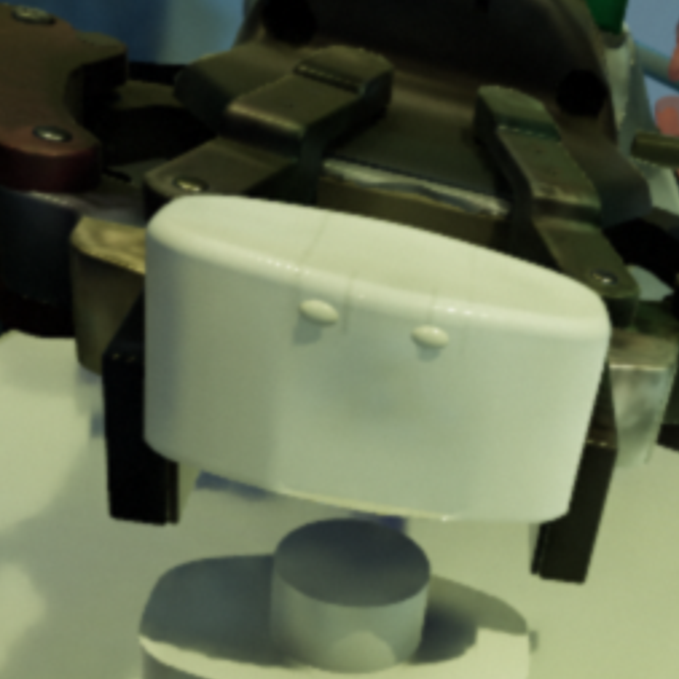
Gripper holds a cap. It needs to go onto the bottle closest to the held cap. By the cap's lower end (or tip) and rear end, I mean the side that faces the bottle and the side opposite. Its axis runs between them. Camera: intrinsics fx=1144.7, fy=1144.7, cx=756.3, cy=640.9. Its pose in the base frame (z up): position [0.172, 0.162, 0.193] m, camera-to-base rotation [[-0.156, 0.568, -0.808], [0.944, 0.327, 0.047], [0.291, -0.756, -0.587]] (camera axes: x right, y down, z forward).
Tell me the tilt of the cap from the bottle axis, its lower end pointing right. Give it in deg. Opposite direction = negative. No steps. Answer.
-1
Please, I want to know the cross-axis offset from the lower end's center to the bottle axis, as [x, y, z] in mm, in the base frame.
[2.7, 0.4, 0.0]
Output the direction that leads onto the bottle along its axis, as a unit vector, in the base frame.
[0.00, 0.00, -1.00]
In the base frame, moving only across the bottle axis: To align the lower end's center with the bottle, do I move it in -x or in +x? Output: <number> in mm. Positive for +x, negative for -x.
+3
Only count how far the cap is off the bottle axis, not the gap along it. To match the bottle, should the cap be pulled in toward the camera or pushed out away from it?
Pulled in
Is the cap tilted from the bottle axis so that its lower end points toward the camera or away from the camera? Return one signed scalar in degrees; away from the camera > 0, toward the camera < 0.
-8
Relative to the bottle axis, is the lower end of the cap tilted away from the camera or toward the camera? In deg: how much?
toward, 8 degrees
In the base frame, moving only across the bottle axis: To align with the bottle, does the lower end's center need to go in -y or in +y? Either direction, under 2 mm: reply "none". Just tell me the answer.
none
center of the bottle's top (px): (354, 560)
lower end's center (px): (371, 456)
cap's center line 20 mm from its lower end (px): (393, 286)
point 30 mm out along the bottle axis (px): (378, 334)
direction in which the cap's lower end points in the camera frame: [-0.27, 0.84, 0.47]
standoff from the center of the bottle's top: 13 mm
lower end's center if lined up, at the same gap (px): (364, 467)
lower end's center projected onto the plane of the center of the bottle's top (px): (361, 548)
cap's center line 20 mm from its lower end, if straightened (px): (388, 295)
